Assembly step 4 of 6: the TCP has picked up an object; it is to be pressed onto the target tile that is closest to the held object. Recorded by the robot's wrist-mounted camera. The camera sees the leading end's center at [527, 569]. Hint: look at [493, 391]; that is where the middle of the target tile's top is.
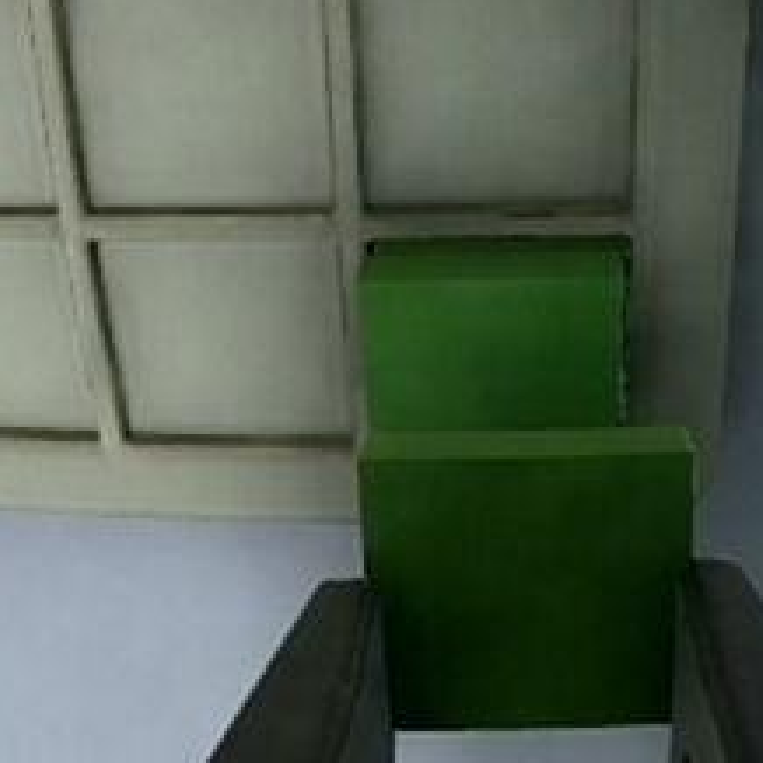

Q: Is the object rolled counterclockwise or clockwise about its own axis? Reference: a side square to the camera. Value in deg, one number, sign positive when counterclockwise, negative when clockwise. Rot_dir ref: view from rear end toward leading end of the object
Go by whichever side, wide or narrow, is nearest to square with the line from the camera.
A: -1.2

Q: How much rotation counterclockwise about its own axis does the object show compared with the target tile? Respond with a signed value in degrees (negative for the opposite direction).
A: -0.3

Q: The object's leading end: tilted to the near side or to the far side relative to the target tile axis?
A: far side

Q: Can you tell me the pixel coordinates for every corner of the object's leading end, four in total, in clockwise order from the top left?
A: [363, 430], [686, 423], [677, 689], [381, 696]

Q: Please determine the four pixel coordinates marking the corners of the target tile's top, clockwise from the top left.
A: [352, 281], [625, 275], [620, 488], [373, 493]

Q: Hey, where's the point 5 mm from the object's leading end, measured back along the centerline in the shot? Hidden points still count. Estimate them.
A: [529, 600]

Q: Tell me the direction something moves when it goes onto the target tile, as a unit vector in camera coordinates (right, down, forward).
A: [-0.01, -0.36, 0.93]

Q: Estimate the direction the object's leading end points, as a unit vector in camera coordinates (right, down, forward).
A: [-0.01, -0.13, 0.99]

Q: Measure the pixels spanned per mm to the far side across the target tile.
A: 8.4

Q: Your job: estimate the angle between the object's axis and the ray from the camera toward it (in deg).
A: 29.0

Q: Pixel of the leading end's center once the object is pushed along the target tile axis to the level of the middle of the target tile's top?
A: [522, 391]
